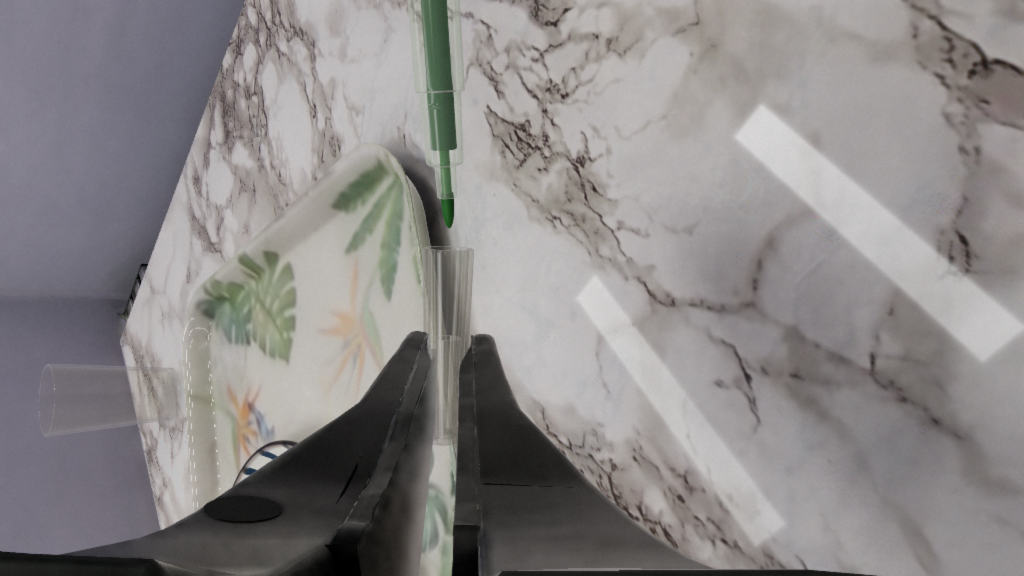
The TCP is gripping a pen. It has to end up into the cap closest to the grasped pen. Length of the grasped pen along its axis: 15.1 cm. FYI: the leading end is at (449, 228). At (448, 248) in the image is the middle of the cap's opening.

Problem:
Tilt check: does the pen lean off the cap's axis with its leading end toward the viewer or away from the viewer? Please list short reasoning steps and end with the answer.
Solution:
If it were straight, the pen would be seen about 87° from end-on
It's seen about 79° from end-on
Its tail end leans 87 - 79 = 8° toward the viewer, so its leading end points away from the viewer
Answer: away
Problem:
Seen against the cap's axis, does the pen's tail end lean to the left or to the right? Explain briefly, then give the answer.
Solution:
Leading end at (449, 228)
30 mm back along its center line: (439, 75)
If it were straight, that would be at (453, 77)
The difference has a component of 14.4 px to the left
At about 5.13 px/mm, that's 14.4 / 5.13 = 2.8 mm
Its tail end leans asin(2.8 / 30) = 5° that way, so its leading end points to the right
Answer: left
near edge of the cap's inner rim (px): (448, 250)
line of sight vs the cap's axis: 85°
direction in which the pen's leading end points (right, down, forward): [0.04, 0.96, 0.28]
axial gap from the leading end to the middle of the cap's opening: 4.2 mm
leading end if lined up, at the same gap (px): (449, 228)
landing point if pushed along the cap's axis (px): (448, 248)
